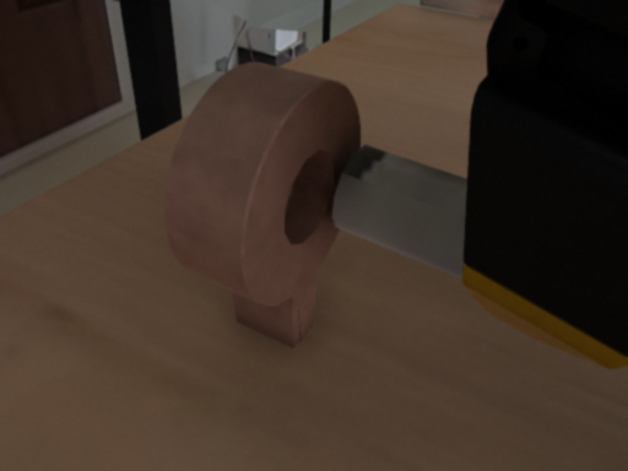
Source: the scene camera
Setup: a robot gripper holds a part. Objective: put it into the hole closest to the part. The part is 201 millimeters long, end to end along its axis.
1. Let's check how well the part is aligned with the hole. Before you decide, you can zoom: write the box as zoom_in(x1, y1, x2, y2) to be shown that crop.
zoom_in(270, 20, 540, 290)
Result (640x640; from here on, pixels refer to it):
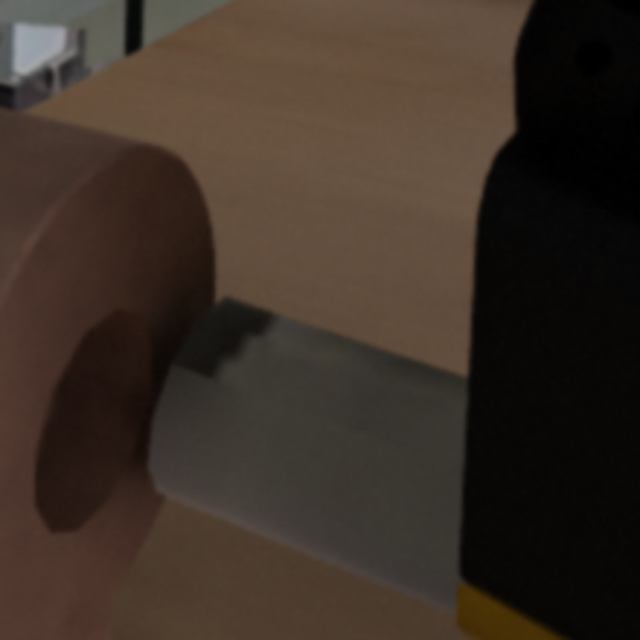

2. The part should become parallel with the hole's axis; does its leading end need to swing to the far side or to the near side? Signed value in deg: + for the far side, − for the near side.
-1

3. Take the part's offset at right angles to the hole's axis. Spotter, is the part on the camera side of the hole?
No

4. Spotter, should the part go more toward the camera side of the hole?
Yes

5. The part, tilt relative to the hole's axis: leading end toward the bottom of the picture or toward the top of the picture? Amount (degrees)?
up, 3°

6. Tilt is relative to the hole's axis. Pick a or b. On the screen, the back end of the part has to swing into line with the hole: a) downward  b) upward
b
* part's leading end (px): x=198, y=396
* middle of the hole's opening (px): x=96, y=423
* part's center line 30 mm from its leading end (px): x=417, y=479
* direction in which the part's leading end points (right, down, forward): [-0.84, -0.37, 0.39]
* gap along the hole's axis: 4.1 mm
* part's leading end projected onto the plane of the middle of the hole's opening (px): x=170, y=387
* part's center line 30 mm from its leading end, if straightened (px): x=423, y=468
